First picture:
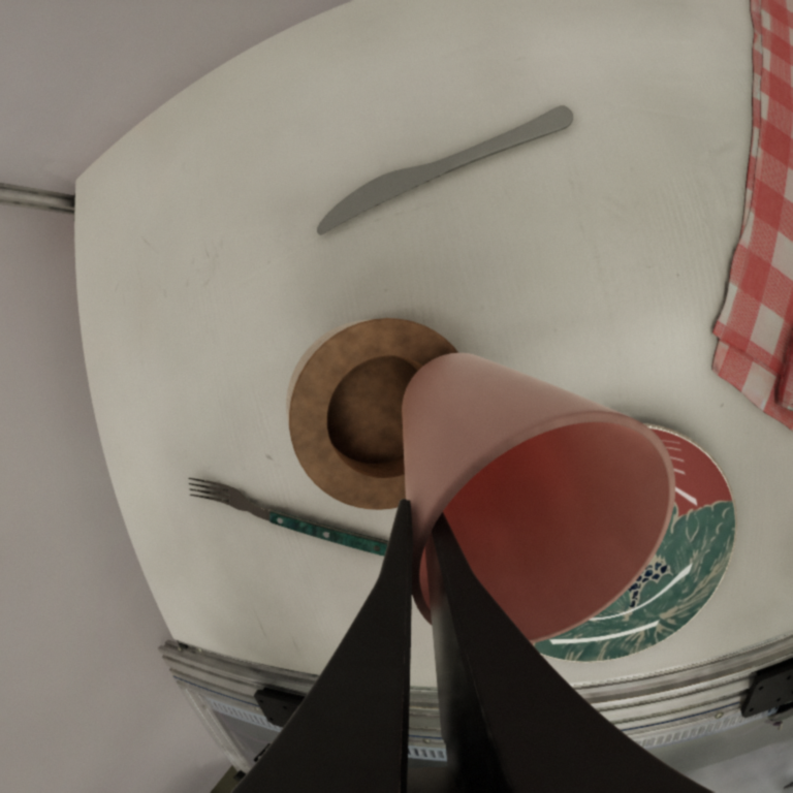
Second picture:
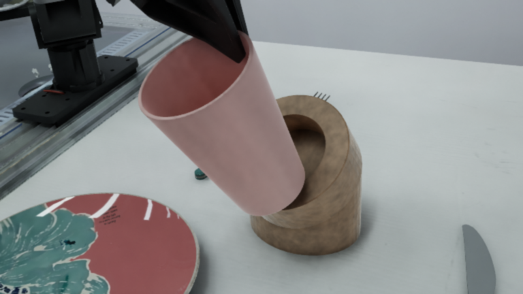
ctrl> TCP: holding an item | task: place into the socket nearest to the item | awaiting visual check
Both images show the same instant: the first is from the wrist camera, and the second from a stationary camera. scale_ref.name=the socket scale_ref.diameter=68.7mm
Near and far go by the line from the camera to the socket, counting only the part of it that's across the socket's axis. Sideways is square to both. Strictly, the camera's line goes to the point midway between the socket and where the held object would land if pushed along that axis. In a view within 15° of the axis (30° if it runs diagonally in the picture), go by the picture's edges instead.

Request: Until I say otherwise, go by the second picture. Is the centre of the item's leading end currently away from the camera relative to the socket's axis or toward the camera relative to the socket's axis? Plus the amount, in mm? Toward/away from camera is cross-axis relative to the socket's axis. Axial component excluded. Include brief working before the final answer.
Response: The second picture: leading end at (270, 185), socket at (286, 149)
The first picture: leading end at (455, 405), socket at (389, 418)
Let g be the gap along the axis, d the offset away from the second picture's camera, and s the offset to the right in the second picture
s ≈ -28.7 mm
In the second picture it looks -15.6 mm out along the axis: 0.57 g + 0.82 d + 0.04 s = -15.6
In the first picture it looks -27.6 mm across the axis (down is positive): 0.98 d + 0.18 s = -27.6
Solving: g = 7.6 mm, d = -22.9 mm
So: Toward, 22.9 mm
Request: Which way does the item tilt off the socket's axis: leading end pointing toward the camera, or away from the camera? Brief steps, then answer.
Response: Leading end at (270, 185)
50 mm back along its center line: (243, 145)
If it were straight, that would be at (245, 158)
The difference has a component of 12.1 px away from the camera
At about 1.07 px/mm, that's 12.1 / 1.07 = 11.3 mm
Its rear end leans asin(11.3 / 50) = 13° that way, so its leading end points toward the camera
So: Toward
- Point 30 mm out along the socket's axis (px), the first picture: (407, 431)
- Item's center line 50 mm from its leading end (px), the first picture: (483, 443)
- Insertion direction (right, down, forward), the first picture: [-0.30, -0.16, 0.94]
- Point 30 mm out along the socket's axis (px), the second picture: (273, 132)
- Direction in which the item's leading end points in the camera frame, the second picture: [0.42, 0.64, 0.64]
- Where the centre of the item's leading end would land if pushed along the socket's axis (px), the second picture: (274, 189)
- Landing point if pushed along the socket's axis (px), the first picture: (450, 403)
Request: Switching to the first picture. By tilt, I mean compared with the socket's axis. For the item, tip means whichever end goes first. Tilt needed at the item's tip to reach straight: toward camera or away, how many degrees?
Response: Toward, 5°
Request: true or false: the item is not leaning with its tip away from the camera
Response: false
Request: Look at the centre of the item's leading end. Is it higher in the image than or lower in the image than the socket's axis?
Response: Higher
